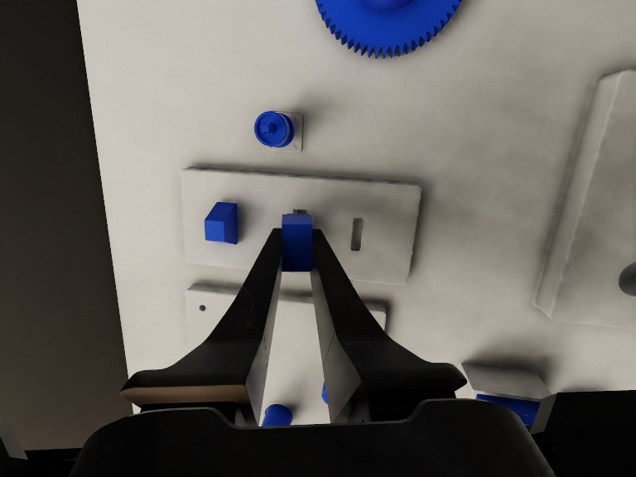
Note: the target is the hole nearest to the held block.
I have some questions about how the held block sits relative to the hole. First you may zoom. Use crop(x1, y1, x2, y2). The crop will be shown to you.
crop(250, 190, 350, 290)
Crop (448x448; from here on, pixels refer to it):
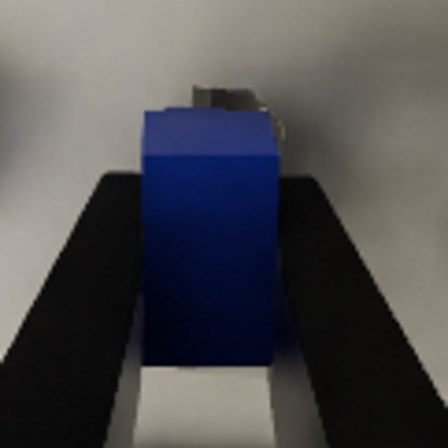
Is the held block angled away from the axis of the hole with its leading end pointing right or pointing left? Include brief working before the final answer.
Leading end at (202, 180)
20 mm back along its center line: (207, 244)
If it were straight, that would be at (161, 233)
The difference has a component of 45.0 px right
At about 10.28 px/mm, that's 45.0 / 10.28 = 4.4 mm
Its back end leans asin(4.4 / 20) = 13° that way, so its leading end points left
So: Left
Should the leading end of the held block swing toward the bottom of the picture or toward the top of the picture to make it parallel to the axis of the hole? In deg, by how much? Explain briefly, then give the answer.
Leading end at (202, 180)
20 mm back along its center line: (207, 244)
If it were straight, that would be at (161, 233)
The difference has a component of 10.1 px toward the bottom of the picture
At about 10.01 px/mm, that's 10.1 / 10.01 = 1.0 mm
Its back end leans asin(1.0 / 20) = 3° that way, so its leading end points toward the top of the picture
So: Down, 3°
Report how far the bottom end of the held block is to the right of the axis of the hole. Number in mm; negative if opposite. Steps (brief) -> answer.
Leading end at (202, 180), hole at (233, 173)
Gap along the axis ≈ 2.7 mm
Pushed straight in, it lands at (207, 174)
Its miss has a component of 26.9 px left
Scale that way ≈ 8.92 px/mm
Offset = 26.9 / 8.92 = 3.0 mm
So: -3.0
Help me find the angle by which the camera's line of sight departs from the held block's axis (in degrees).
18°
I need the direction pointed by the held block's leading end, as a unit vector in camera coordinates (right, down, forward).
[-0.09, -0.33, 0.94]
